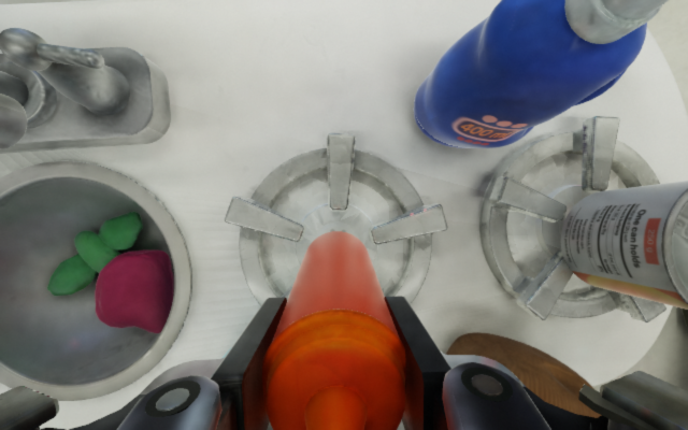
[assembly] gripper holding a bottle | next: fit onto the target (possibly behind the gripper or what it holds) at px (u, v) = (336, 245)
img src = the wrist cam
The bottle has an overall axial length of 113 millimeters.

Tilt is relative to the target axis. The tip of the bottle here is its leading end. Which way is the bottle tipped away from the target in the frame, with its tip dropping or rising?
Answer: rising
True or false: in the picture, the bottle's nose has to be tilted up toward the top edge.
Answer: False
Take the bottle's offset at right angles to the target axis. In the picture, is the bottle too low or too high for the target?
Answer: It's too low in the picture.
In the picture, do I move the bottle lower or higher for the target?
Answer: Move it higher in the picture.
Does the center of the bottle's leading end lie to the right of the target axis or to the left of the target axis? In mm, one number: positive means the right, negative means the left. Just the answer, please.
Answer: -0.2
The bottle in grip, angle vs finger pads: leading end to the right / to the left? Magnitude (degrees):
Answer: 0°
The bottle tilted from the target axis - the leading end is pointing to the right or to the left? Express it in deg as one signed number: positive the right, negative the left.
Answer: +1
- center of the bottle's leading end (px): (336, 262)
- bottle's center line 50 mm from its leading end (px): (336, 306)
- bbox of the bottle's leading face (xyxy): [304, 230, 369, 293]
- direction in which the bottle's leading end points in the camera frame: [-0.02, -0.13, 0.99]
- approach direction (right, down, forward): [-0.04, -0.02, 1.00]
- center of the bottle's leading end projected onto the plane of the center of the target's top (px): (336, 253)
